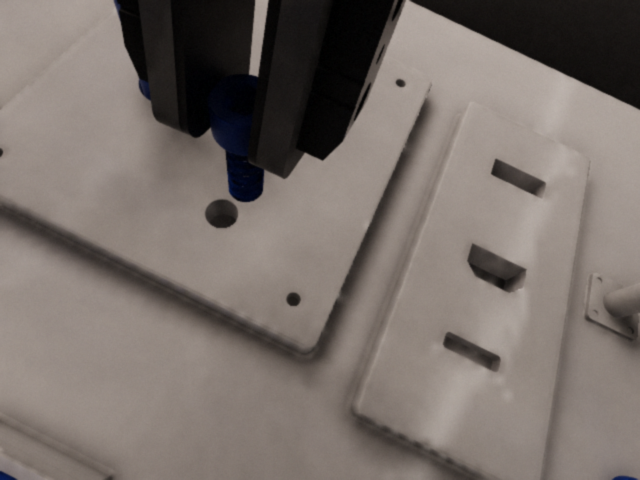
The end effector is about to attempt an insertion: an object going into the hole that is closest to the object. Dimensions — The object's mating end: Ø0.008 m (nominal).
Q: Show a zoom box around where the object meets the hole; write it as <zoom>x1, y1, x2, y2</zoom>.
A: <zoom>160, 110, 370, 320</zoom>
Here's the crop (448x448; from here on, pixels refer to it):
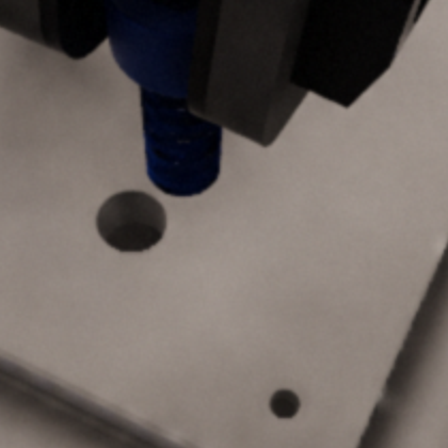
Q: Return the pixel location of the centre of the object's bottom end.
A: (183, 167)
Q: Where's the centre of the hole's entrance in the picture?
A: (132, 220)
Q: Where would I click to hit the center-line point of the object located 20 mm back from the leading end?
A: (182, 45)
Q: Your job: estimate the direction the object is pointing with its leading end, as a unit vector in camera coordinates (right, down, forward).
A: [-0.16, 0.43, 0.89]
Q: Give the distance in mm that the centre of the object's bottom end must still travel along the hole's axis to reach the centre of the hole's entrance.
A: 20.0 mm
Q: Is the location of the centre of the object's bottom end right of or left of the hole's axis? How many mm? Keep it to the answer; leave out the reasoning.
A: right, 6.5 mm
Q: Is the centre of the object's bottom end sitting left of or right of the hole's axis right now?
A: right
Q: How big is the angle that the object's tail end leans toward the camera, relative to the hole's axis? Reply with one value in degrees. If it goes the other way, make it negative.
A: -3
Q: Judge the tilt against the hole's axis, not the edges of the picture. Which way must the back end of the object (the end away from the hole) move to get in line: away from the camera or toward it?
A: Toward it
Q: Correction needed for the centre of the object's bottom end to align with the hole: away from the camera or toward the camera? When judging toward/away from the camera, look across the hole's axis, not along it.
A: away
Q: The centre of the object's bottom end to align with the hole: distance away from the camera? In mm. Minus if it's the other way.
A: 3.8
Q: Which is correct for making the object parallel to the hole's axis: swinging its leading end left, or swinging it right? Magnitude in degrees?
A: 0 deg
